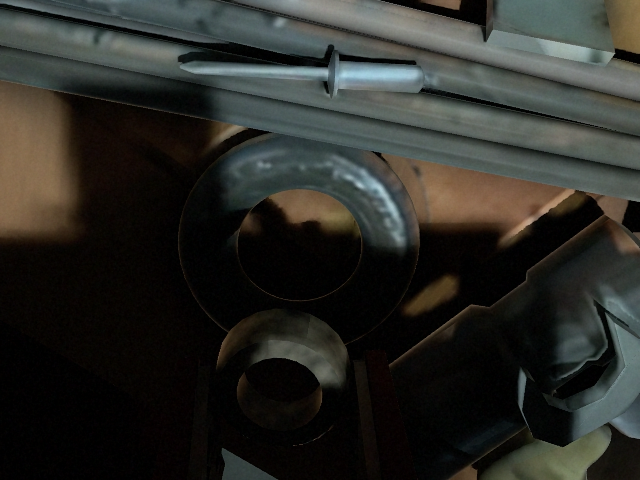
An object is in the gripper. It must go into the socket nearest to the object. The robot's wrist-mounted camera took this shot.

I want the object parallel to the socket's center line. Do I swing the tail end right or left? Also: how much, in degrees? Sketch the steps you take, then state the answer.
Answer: Leading end at (284,367)
10 mm back along its center line: (278,401)
If it were straight, that would be at (283,402)
The difference has a component of 5.2 px left
At about 6.26 px/mm, that's 5.2 / 6.26 = 0.8 mm
Its tail end leans asin(0.8 / 10) = 5° that way, so its leading end points right
Answer: 5 deg right
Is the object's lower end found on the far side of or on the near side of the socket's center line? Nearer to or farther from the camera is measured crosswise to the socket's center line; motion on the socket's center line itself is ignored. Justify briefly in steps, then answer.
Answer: Leading end at (284,367), socket at (299,256)
Gap along the axis ≈ 32.6 mm
Pushed straight in, it lands at (285,283)
Its miss has a component of 27.2 px to the far side
Scale that way ≈ 4.28 px/mm
Offset = 27.2 / 4.28 = 6.4 mm
Answer: far side
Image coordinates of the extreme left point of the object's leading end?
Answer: (217,365)
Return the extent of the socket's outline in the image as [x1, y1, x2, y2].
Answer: [220, 181, 378, 325]
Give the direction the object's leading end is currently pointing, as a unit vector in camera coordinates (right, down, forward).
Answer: [0.05, -0.37, 0.93]
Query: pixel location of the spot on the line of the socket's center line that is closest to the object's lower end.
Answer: (302,335)
